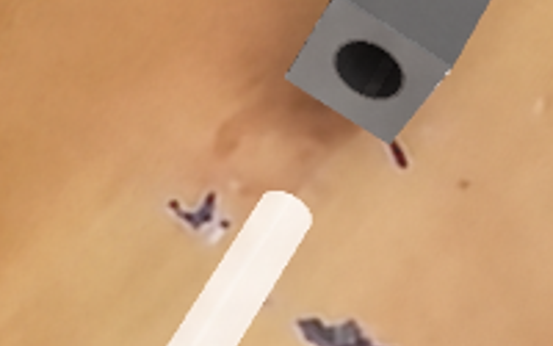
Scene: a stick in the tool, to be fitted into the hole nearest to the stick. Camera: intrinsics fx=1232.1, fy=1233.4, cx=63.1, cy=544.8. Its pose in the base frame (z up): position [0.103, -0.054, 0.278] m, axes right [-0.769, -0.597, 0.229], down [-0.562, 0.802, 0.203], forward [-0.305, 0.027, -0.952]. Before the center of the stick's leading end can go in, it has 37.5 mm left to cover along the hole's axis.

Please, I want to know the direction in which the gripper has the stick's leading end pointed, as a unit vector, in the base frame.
[0.00, -0.95, -0.33]

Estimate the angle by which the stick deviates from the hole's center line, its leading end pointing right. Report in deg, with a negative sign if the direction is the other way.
0

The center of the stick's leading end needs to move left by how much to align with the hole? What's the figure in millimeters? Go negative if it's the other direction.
0.0

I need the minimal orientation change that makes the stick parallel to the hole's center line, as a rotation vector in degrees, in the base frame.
[0, 0, 0]

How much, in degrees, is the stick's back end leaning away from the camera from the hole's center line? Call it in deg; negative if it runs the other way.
0

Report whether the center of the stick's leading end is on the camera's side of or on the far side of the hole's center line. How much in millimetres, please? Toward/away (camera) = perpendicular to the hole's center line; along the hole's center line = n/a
0.2 mm to the far side

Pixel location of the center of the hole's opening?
(368, 70)

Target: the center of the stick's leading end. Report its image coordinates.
(286, 210)

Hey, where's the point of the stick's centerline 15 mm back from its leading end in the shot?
(251, 270)

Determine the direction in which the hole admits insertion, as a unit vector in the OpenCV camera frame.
[0.49, -0.82, 0.28]

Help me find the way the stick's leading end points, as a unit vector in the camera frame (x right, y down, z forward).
[0.49, -0.83, 0.28]

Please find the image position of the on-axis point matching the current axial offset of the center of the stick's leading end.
(286, 210)

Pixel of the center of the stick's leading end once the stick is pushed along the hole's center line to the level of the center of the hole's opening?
(368, 71)
